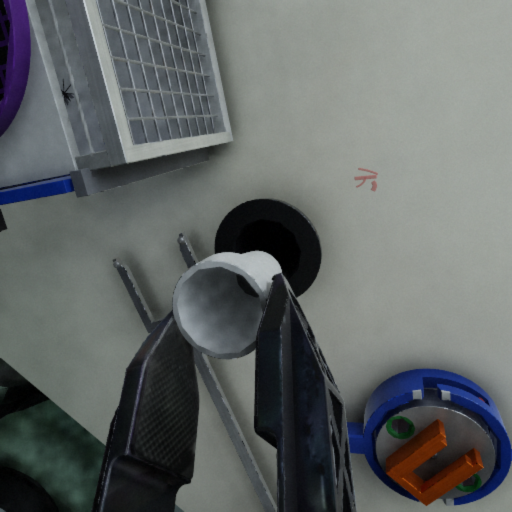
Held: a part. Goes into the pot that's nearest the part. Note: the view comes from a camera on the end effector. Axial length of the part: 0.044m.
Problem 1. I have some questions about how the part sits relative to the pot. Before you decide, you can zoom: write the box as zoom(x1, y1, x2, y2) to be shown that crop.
zoom(150, 200, 330, 380)
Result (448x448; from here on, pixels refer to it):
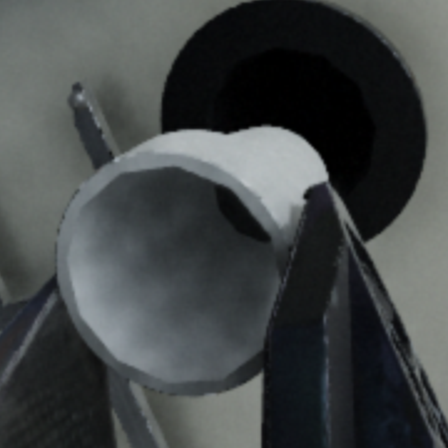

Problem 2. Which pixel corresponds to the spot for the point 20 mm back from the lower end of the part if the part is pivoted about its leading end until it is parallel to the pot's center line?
(234, 232)

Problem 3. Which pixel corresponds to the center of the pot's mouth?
(288, 133)

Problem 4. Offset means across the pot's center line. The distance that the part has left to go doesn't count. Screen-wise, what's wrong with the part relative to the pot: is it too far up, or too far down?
It's too far down on the screen.

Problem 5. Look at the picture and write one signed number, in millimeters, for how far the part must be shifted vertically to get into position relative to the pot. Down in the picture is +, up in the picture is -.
-1.9 mm

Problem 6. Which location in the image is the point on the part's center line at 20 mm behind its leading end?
(231, 221)

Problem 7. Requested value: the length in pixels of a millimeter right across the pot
5.3

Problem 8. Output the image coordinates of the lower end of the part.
(270, 185)

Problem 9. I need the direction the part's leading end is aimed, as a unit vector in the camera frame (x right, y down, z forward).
[0.29, -0.22, 0.93]

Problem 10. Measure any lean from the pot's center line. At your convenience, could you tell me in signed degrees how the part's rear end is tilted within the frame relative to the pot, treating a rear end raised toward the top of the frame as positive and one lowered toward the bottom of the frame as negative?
+5°

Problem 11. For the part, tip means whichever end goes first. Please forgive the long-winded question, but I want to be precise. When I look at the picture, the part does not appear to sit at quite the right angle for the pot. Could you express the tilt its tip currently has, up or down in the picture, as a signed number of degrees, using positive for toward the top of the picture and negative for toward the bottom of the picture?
-5°

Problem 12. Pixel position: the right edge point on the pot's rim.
(371, 140)

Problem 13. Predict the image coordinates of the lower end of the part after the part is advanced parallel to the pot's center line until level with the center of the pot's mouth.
(302, 144)

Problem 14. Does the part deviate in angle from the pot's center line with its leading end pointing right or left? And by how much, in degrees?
1 degree right

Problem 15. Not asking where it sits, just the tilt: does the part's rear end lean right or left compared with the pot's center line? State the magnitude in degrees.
1 degree left

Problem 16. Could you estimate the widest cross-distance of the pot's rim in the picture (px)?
167

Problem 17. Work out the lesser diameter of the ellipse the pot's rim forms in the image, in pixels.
153

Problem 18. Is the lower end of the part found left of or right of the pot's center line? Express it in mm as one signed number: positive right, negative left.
2.6

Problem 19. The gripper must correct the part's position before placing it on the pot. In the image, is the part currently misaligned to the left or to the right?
To the right

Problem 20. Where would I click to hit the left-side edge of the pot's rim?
(208, 126)
